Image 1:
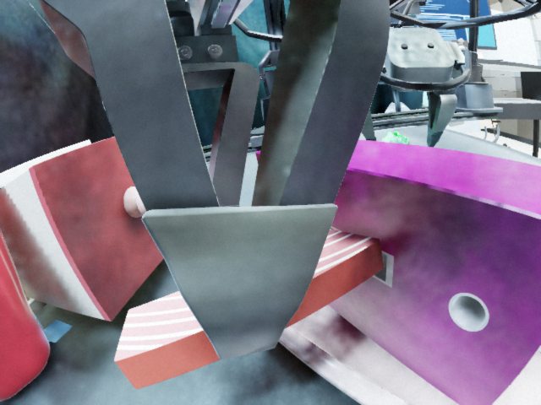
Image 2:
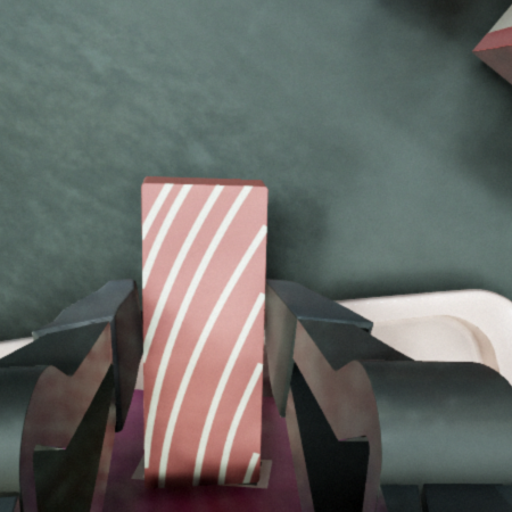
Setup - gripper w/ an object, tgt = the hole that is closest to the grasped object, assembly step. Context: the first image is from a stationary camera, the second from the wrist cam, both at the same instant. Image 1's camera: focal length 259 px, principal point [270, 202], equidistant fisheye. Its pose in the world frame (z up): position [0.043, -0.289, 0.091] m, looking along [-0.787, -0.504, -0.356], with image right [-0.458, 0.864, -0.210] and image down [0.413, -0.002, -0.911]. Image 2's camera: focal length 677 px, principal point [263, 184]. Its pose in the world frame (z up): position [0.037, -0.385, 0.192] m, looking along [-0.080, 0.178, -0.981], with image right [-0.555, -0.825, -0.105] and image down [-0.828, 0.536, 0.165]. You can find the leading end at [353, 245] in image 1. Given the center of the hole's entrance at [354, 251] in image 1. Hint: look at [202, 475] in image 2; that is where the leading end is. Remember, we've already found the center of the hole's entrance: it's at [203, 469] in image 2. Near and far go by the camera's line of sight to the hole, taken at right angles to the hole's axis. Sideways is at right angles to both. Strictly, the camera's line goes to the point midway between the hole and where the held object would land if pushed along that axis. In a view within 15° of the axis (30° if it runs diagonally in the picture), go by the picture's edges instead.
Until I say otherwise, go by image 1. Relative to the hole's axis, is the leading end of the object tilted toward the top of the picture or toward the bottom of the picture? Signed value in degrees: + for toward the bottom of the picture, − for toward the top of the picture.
1.3
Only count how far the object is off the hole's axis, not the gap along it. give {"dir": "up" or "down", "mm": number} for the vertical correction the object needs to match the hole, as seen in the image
{"dir": "down", "mm": 2}
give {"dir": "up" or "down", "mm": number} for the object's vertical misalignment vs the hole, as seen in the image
{"dir": "up", "mm": 2}
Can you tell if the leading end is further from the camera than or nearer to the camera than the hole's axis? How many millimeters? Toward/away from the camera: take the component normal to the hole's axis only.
2 mm nearer
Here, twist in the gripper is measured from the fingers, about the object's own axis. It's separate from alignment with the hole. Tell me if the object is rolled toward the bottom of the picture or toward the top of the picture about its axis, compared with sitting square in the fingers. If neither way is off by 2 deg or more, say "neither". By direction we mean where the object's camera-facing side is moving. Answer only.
neither
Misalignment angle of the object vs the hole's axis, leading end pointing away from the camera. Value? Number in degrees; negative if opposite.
-0.6
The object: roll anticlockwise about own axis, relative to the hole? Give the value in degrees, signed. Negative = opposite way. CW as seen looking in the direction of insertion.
12.8
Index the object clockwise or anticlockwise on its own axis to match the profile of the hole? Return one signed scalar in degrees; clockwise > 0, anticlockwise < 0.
12.8
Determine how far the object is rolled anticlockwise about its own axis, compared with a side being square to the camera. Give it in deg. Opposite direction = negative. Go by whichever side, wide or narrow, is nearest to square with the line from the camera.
-27.9
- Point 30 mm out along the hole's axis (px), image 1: [275, 296]
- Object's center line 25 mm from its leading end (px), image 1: [286, 280]
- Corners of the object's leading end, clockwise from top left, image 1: [326, 227], [381, 238], [385, 267], [331, 250]
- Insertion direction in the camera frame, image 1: [0.86, -0.34, 0.37]
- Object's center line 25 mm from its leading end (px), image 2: [203, 378]
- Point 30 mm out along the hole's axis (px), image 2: [202, 354]
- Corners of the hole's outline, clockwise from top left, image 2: [153, 454], [261, 461], [257, 485], [142, 477]
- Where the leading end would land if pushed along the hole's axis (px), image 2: [202, 475]
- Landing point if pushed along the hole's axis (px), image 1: [353, 245]
